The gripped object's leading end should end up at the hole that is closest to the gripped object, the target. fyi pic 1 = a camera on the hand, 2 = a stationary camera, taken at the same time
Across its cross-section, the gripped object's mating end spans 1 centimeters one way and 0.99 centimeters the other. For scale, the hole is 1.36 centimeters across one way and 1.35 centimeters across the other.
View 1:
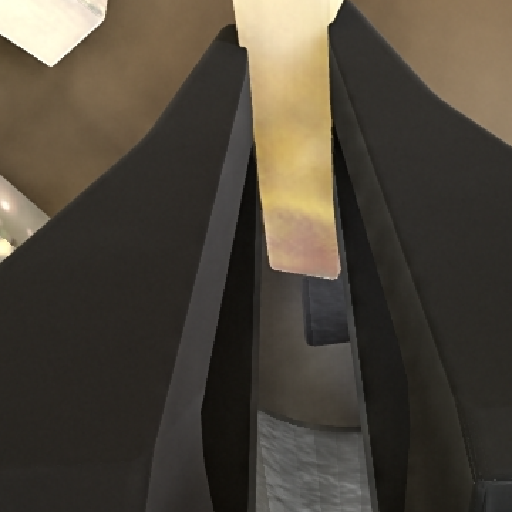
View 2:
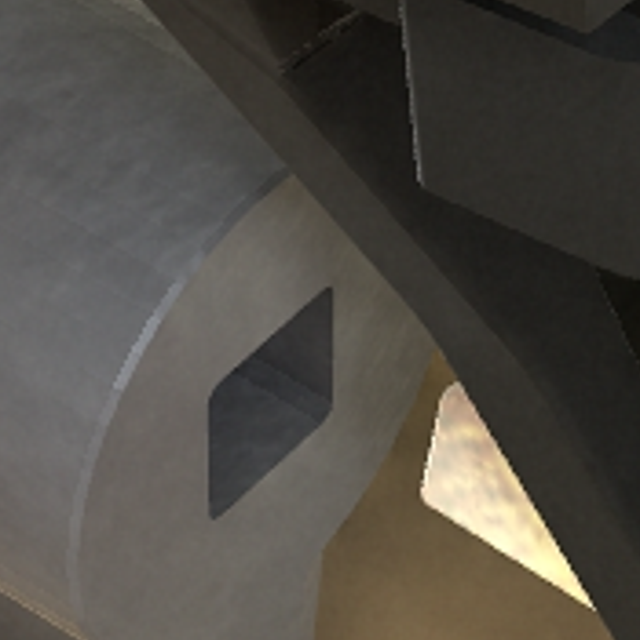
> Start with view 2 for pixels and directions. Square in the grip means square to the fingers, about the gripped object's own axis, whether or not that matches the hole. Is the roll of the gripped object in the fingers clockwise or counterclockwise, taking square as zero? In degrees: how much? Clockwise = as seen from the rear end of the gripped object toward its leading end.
clockwise, 11°

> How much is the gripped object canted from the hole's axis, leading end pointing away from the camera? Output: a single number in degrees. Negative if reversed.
-1

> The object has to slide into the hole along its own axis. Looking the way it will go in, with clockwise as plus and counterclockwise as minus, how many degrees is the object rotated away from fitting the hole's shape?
+13°

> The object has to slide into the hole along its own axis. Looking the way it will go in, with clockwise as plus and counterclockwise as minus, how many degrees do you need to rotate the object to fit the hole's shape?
-13°

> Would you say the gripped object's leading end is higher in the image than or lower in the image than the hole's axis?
higher

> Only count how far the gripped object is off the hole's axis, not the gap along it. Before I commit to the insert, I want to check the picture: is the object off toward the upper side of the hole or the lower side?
It's off toward the upper side in the picture.
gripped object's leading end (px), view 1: [311, 254]
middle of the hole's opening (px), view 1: [350, 305]
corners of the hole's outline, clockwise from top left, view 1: [299, 276], [392, 267], [406, 336], [305, 347]
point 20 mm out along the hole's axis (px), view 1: [344, 193]
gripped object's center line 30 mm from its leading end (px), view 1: [296, 54]
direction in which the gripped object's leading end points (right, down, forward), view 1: [0.04, 0.84, 0.55]
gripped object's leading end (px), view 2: [464, 419]
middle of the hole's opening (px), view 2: [271, 403]
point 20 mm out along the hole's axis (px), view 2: [502, 539]
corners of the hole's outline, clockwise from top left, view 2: [207, 389], [333, 280], [332, 417], [209, 526]
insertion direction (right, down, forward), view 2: [-0.75, -0.44, 0.48]
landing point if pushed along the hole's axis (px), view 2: [316, 334]
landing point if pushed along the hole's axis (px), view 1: [317, 324]
